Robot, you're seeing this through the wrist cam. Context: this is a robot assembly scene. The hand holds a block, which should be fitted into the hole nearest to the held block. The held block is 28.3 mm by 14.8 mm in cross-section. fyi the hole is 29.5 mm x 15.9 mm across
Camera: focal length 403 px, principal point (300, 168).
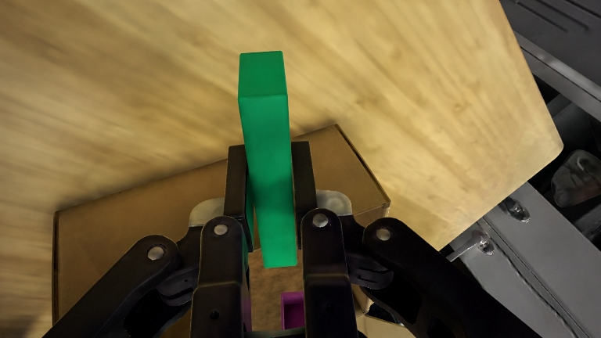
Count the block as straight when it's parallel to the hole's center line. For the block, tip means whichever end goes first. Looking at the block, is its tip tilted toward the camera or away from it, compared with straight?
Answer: toward
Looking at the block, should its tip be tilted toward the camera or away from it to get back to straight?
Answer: away
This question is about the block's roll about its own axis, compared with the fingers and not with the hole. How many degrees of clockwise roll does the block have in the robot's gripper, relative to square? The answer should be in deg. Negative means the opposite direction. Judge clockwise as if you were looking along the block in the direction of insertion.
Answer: -1
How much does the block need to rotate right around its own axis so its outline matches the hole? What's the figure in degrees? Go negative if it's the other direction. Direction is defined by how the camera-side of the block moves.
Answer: -2
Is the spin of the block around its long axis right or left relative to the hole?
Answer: Right
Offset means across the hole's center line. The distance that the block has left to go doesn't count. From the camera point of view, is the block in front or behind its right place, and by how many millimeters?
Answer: In front, 2.0 mm
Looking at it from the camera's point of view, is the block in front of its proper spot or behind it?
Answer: front
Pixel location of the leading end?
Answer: (279, 241)
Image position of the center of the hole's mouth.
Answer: (295, 316)
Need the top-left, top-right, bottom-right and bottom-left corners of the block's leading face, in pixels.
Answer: (262, 219), (292, 217), (297, 266), (264, 269)
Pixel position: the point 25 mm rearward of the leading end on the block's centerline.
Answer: (275, 206)
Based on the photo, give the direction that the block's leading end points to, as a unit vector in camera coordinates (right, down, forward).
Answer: [0.03, 0.72, 0.69]
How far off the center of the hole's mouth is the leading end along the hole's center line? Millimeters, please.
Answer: 91.3 mm
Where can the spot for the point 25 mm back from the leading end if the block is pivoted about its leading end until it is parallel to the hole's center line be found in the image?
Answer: (275, 209)
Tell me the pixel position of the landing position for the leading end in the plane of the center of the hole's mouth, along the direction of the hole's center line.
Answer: (287, 320)
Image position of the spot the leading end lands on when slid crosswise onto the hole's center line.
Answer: (290, 237)
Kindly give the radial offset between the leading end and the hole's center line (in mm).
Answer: 5.7
